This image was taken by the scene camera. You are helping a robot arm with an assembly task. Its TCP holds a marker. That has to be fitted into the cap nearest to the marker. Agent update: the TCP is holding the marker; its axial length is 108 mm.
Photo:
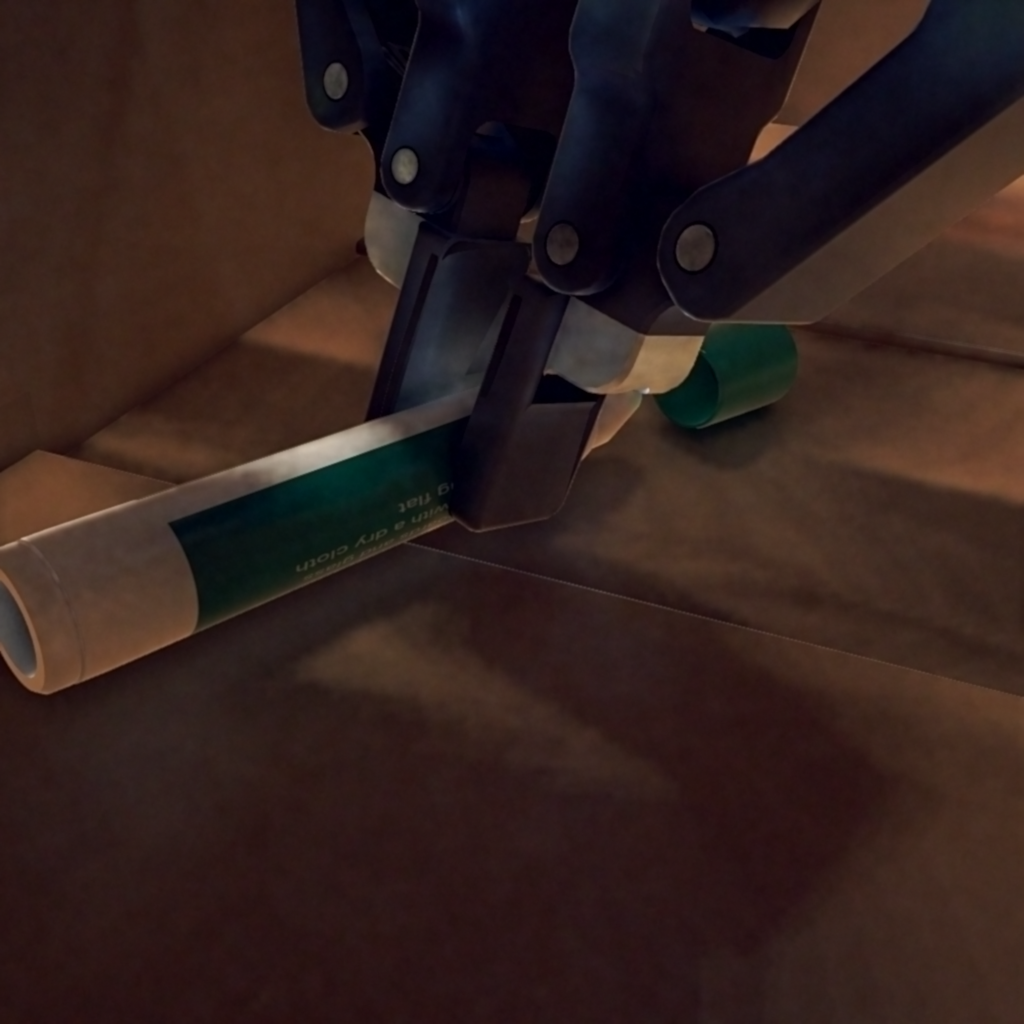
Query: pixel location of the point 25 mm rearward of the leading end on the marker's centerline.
(525, 428)

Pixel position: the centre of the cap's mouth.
(684, 386)

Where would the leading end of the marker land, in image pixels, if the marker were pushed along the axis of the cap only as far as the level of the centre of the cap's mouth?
(663, 374)

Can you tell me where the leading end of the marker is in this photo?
(624, 390)

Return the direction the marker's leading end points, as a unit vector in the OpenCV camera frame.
[0.70, -0.32, 0.64]

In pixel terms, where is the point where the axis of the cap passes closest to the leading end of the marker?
(645, 402)

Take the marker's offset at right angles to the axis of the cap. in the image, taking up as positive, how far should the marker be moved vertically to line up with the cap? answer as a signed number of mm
-3 mm

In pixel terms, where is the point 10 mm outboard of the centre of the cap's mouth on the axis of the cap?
(650, 400)

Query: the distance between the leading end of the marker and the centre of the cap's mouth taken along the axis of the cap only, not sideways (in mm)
11

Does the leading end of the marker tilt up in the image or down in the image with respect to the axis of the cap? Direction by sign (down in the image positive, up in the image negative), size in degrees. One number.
1

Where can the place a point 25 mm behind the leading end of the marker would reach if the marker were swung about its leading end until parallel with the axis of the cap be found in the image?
(526, 430)

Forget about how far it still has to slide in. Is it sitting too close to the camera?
No

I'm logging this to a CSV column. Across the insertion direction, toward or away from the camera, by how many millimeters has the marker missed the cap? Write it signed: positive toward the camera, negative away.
-3

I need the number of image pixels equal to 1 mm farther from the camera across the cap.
4.4
